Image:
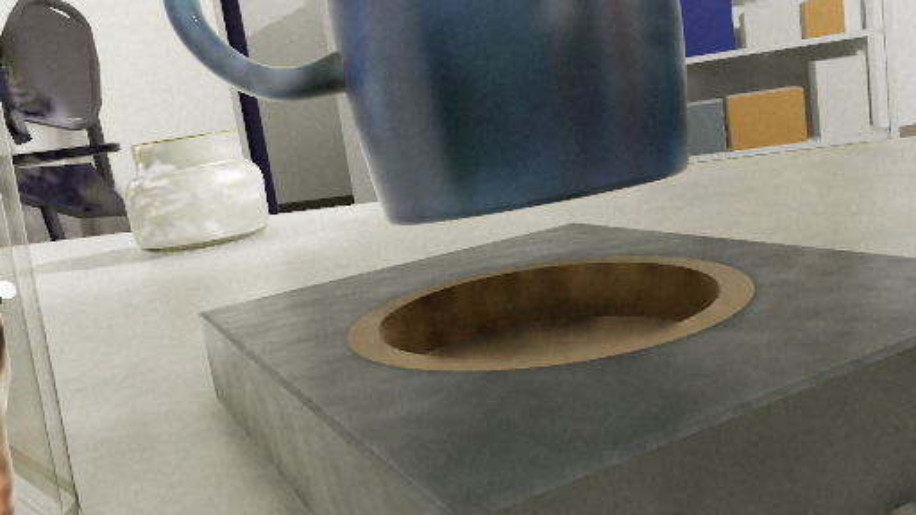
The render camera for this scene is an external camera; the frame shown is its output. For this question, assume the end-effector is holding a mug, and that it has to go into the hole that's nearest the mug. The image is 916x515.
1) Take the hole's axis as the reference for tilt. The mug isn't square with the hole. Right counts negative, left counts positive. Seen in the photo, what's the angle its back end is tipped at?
2°
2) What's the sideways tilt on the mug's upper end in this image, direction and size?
Left, 2°
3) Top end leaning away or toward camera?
away
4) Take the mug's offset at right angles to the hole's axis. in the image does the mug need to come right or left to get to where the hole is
left
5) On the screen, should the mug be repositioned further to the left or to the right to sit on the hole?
It should be repositioned further to the left.
